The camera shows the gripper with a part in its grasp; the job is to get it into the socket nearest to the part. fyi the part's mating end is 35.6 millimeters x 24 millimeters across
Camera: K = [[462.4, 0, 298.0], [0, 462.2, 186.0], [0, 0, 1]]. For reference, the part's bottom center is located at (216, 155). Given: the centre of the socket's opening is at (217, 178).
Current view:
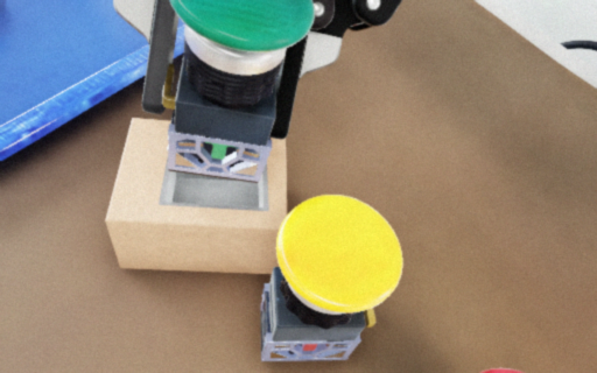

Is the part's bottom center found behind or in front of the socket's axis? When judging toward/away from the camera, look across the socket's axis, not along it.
behind

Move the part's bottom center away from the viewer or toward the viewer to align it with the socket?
toward

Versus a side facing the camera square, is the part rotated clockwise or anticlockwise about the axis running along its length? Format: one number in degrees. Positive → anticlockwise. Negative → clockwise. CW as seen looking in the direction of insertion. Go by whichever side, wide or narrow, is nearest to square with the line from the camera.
4

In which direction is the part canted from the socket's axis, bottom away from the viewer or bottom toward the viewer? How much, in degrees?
6° away

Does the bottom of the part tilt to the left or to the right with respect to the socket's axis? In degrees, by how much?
6° left

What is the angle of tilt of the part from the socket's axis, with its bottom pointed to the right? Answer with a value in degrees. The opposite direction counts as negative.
-6

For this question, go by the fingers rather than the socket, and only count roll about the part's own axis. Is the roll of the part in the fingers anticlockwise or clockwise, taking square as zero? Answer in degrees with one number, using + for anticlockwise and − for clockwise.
0

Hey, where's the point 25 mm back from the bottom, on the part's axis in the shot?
(224, 115)

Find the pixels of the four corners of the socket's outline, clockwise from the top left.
(173, 150), (264, 156), (263, 208), (164, 202)

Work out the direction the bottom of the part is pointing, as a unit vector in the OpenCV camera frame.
[-0.26, 0.51, 0.82]

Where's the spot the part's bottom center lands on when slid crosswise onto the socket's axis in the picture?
(217, 159)

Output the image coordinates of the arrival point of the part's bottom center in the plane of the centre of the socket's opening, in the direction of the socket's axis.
(216, 173)
